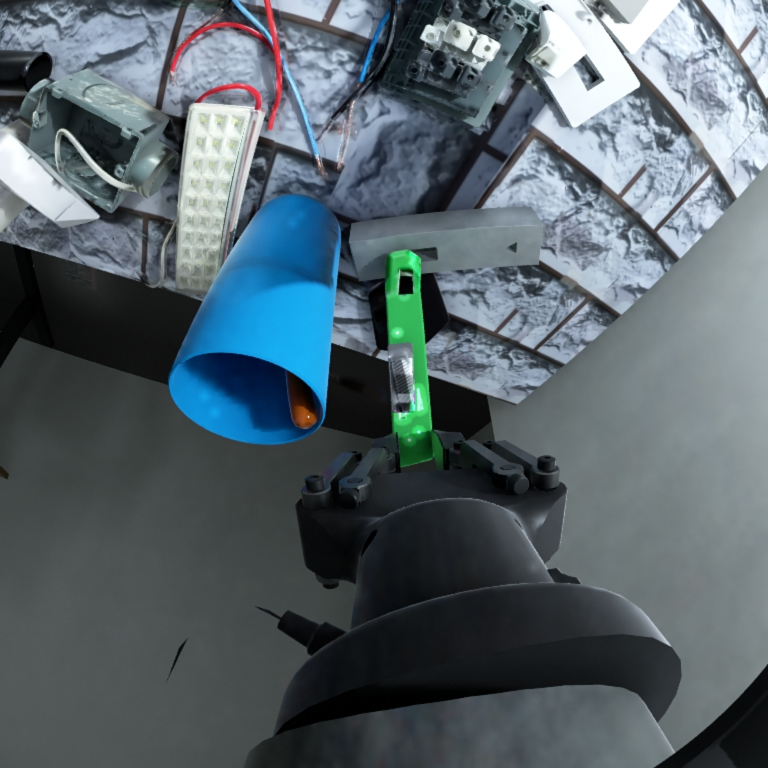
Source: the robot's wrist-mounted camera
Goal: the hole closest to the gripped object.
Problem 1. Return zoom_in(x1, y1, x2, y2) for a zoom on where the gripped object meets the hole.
zoom_in(300, 190, 490, 380)
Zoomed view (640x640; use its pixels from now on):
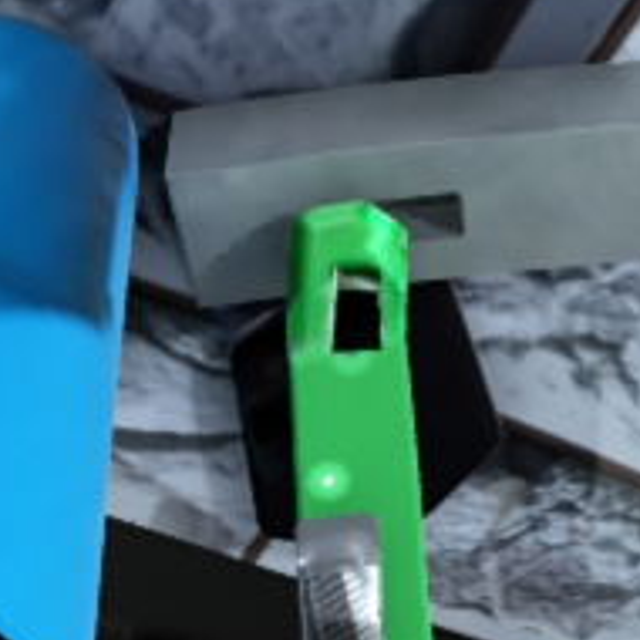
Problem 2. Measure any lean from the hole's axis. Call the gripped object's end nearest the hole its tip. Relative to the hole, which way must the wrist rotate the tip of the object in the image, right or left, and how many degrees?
Left, 2 degrees
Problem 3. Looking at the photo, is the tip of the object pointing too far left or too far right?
It's pointing too far right.
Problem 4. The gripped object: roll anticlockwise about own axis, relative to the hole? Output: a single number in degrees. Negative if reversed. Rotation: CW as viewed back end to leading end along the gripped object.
-6
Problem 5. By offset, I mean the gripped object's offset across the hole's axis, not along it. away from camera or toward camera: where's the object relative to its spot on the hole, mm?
toward camera, 5.5 mm
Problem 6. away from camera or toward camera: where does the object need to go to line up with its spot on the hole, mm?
away from camera, 5.5 mm
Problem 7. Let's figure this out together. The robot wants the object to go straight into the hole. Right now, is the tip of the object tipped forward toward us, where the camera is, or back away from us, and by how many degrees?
Forward toward us, 23 degrees.
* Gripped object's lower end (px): (343, 211)
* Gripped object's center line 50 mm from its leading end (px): (353, 419)
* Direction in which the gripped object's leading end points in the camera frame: [-0.02, -0.97, 0.24]
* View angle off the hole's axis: 34°
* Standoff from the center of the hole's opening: 2.6 mm
